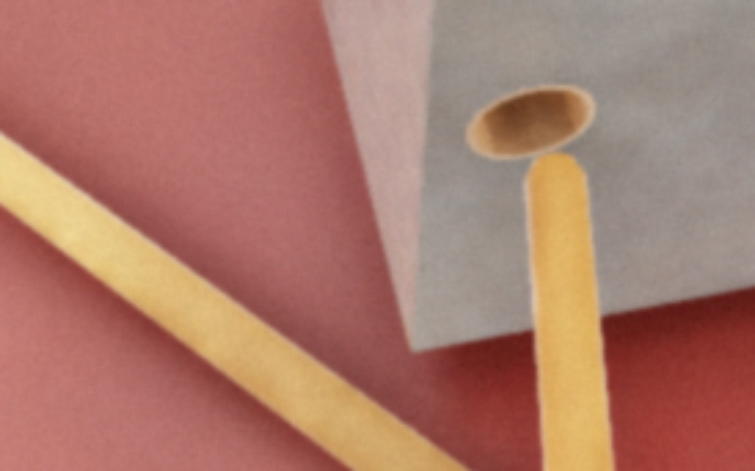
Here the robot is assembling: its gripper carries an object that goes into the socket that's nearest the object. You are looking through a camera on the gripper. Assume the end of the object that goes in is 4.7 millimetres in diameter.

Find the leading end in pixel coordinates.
(554, 163)
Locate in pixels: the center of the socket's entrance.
(531, 123)
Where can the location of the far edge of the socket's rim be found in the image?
(539, 150)
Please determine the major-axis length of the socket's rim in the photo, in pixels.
118 px
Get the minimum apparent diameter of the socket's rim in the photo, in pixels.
58 px
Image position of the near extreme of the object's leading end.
(550, 148)
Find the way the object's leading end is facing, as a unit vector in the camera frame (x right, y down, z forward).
[-0.08, -0.96, 0.27]
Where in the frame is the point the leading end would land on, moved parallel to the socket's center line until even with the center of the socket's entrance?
(535, 98)
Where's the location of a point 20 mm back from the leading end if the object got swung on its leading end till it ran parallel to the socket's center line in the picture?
(629, 423)
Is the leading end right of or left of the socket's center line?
right
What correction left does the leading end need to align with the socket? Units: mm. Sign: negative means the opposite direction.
+0.8
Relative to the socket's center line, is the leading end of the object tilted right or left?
right
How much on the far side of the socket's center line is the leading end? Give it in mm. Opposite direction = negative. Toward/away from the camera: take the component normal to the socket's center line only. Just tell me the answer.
-3.3
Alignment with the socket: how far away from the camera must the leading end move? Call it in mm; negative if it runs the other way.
+3.3
